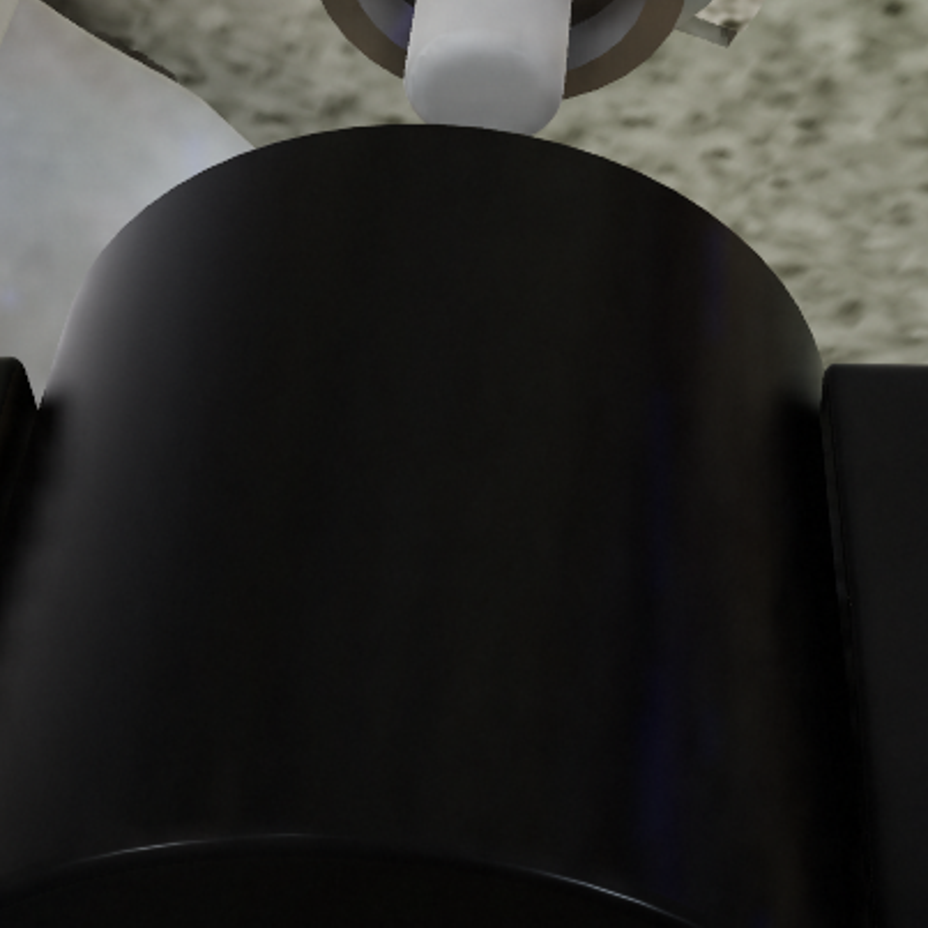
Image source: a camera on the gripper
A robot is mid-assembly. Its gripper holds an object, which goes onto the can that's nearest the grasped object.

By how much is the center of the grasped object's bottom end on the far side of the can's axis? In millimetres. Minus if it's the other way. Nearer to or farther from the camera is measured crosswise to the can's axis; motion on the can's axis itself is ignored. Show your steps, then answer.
Leading end at (440, 418), can at (481, 99)
Gap along the axis ≈ 25.3 mm
Pushed straight on, it lands at (475, 144)
Its miss has a component of 45.7 px to the far side
Scale that way ≈ 9.15 px/mm
Offset = 45.7 / 9.15 = 5.0 mm
=> +5.0
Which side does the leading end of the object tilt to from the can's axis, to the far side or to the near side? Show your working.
Leading end at (440, 418)
30 mm back along its center line: (399, 822)
If it were straight, that would be at (384, 855)
The difference has a component of 30.1 px to the near side
At about 7.83 px/mm, that's 30.1 / 7.83 = 3.8 mm
Its rear end leans asin(3.8 / 30) = 7° that way, so its leading end points to the far side
=> Far side
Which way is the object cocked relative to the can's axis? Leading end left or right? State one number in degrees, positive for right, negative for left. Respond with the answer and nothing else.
-1
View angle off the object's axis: 48°
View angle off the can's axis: 46°
